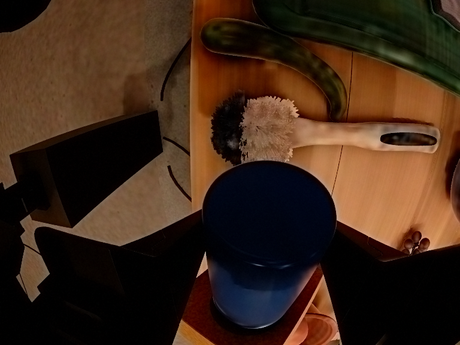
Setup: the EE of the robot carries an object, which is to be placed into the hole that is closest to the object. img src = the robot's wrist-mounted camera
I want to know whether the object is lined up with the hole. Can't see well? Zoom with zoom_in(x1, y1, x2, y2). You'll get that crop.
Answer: zoom_in(70, 75, 340, 345)
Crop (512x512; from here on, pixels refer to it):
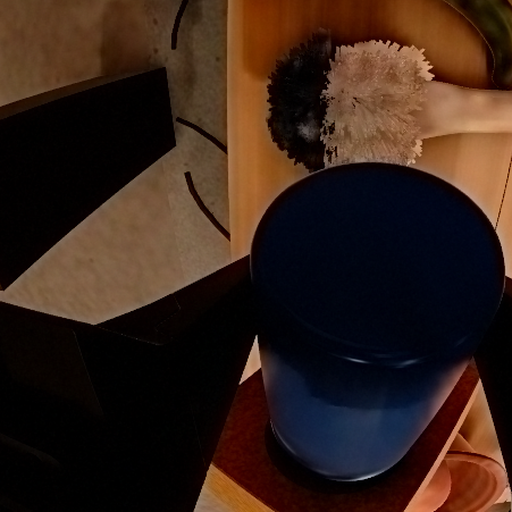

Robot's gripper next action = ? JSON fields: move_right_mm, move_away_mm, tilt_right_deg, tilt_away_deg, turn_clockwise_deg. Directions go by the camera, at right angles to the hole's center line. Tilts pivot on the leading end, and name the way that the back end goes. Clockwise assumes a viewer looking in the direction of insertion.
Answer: {"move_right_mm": -2.8, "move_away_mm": -0.2, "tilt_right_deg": -2, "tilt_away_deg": 20, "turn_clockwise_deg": 0}
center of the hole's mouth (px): [337, 432]
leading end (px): [346, 409]
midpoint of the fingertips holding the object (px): [363, 278]
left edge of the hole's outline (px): [266, 425]
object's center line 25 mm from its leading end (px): [351, 389]
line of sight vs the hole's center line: 34 degrees
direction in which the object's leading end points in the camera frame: [0.02, 0.74, 0.67]
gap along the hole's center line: 16.8 mm
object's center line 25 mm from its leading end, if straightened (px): [349, 368]
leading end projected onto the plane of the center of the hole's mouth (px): [343, 432]
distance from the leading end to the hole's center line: 2.8 mm
